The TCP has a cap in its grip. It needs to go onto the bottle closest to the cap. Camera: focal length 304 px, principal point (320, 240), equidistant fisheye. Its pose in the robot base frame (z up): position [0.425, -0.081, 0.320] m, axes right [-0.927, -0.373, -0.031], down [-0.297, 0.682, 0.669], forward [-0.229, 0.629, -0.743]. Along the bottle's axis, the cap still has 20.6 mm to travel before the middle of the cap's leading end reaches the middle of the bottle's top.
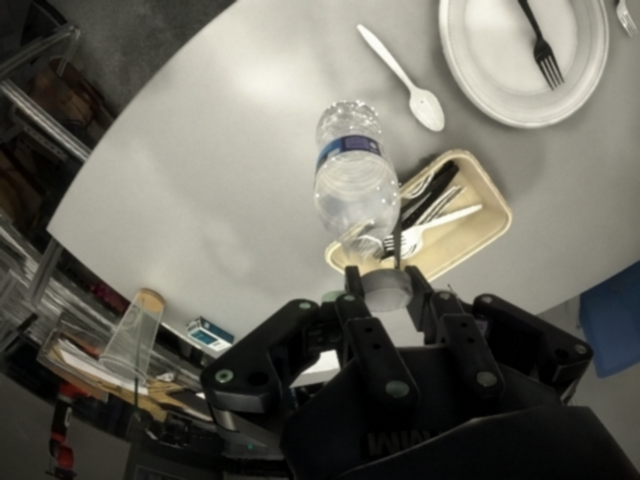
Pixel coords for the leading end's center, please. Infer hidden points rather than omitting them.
(383, 281)
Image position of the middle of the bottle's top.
(363, 251)
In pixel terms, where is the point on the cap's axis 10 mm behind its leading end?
(385, 298)
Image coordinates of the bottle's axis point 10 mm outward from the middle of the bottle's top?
(364, 263)
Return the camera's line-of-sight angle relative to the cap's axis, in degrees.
62 degrees
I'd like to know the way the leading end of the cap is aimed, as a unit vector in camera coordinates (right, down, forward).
[0.01, -0.80, 0.60]
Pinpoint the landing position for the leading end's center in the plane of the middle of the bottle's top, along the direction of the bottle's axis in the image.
(379, 254)
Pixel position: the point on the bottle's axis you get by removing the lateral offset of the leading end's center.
(366, 278)
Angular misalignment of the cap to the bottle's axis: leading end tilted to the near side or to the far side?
near side
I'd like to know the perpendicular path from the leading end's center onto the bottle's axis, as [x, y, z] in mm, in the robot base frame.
[9.8, 1.0, 0.0]
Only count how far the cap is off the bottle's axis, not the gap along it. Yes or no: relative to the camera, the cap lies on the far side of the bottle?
Yes
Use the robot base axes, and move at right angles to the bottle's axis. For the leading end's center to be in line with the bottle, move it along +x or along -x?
+x
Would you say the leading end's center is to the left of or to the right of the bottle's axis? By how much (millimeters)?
right, 8.7 mm
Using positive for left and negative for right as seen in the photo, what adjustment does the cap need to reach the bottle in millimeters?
+8.7 mm
